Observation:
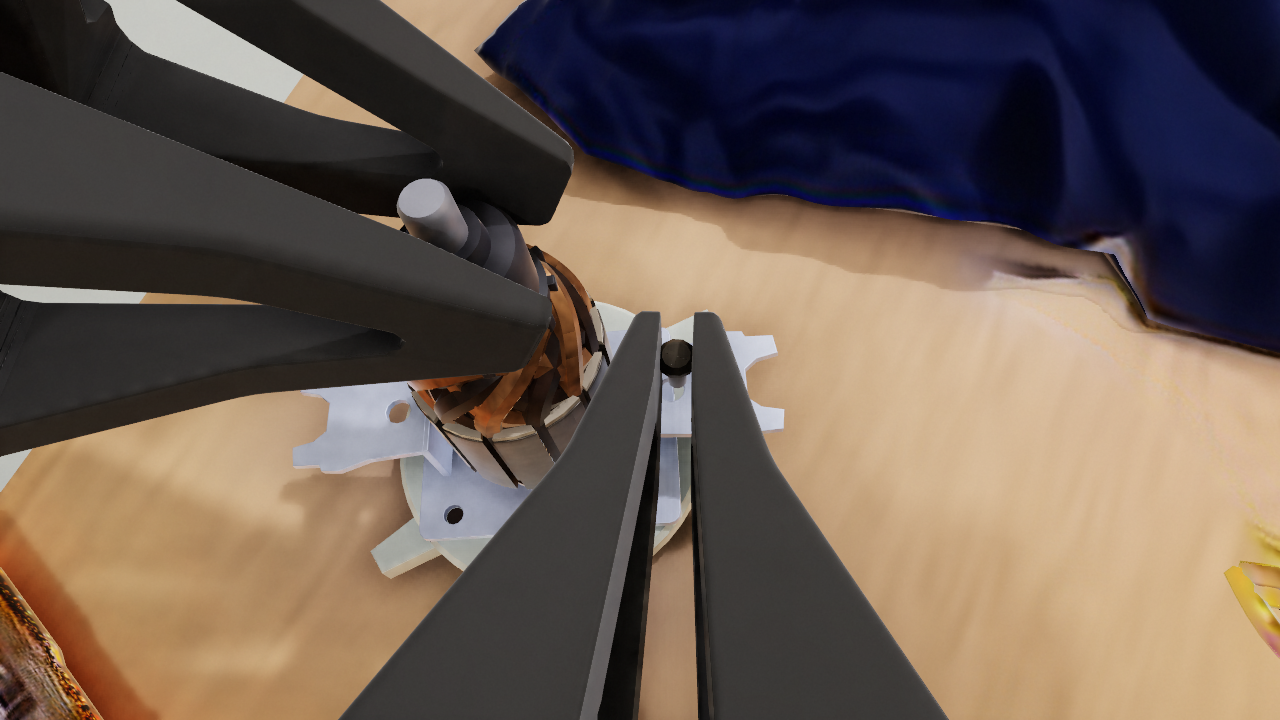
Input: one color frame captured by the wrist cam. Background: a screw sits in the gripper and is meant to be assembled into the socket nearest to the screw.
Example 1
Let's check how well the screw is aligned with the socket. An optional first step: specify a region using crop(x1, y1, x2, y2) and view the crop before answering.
crop(600, 320, 780, 500)
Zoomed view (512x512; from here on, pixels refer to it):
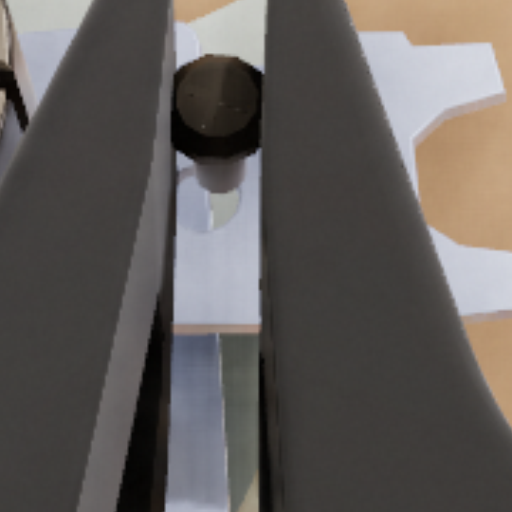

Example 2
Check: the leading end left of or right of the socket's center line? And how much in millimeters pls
right, 1.2 mm

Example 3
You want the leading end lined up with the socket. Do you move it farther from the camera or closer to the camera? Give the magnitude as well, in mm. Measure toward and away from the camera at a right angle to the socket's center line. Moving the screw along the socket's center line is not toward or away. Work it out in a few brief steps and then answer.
Leading end at (220, 172), socket at (202, 196)
Gap along the axis ≈ 12.8 mm
Pushed straight in, it lands at (237, 266)
Its miss has a component of 75.3 px closer to the camera
Scale that way ≈ 16.22 px/mm
Offset = 75.3 / 16.22 = 4.6 mm
Answer: farther, 4.6 mm

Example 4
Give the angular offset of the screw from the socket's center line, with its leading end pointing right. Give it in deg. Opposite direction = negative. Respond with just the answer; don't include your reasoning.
-3

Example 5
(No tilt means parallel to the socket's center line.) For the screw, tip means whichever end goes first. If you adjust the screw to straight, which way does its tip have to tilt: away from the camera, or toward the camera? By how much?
Toward the camera, 4 degrees
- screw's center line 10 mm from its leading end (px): (216, 97)
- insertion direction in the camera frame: [0.11, 0.43, 0.89]
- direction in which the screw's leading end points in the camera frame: [0.06, 0.38, 0.92]
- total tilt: 5°
